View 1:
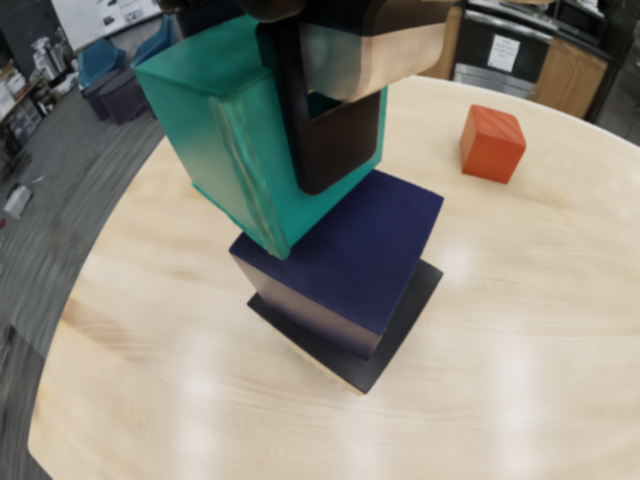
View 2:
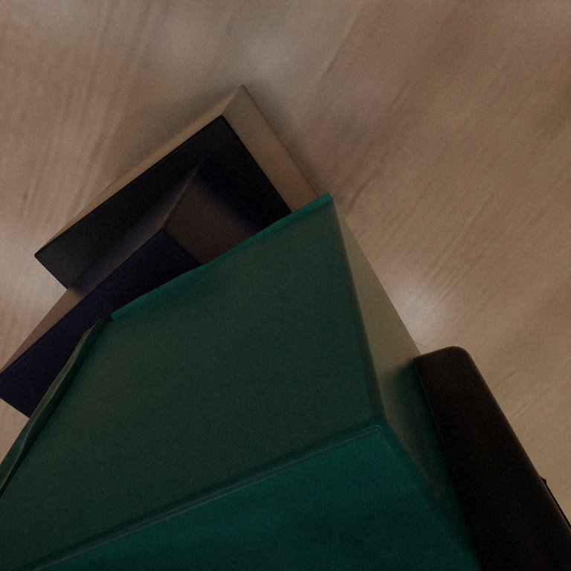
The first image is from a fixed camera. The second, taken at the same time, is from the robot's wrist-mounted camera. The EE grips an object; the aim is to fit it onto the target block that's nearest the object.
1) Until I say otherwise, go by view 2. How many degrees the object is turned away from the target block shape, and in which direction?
10° clockwise
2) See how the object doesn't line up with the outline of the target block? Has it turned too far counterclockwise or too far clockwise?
clockwise
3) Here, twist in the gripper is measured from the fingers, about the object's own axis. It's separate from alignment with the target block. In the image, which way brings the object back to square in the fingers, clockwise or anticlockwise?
clockwise
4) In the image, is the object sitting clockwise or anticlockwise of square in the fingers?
anticlockwise
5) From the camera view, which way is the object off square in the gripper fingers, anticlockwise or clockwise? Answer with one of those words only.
anticlockwise
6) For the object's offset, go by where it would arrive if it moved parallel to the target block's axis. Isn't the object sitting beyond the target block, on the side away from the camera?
No
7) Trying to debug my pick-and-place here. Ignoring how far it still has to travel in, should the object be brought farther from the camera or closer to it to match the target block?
Farther
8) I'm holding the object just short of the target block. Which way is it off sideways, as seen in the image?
Right.
